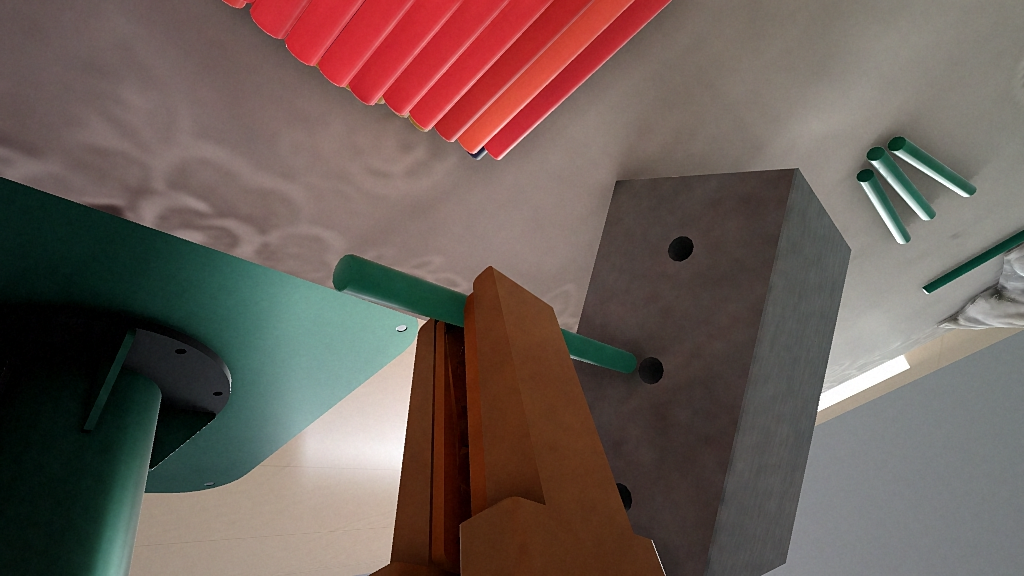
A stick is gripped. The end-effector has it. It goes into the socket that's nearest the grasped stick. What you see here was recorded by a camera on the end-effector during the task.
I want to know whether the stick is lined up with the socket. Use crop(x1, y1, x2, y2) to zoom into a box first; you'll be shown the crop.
crop(540, 280, 690, 430)
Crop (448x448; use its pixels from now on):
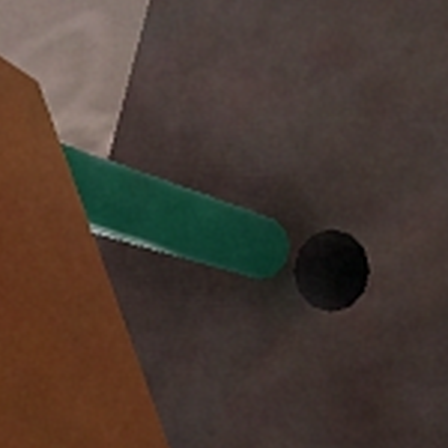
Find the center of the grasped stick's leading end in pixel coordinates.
(262, 248)
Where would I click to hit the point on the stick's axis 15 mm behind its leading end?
(165, 217)
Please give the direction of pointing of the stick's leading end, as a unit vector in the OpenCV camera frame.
[0.65, 0.27, 0.71]
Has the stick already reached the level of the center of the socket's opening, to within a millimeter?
yes
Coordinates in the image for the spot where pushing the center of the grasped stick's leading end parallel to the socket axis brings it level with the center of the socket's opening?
(266, 249)
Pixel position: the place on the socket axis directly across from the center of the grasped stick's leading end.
(327, 269)
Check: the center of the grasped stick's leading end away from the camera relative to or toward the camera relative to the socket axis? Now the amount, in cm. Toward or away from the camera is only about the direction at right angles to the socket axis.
0.59 cm away
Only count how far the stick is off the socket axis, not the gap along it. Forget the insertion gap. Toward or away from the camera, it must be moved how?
Toward the camera
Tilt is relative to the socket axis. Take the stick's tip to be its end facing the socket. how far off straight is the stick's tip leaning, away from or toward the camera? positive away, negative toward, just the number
+3.8°
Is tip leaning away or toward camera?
away
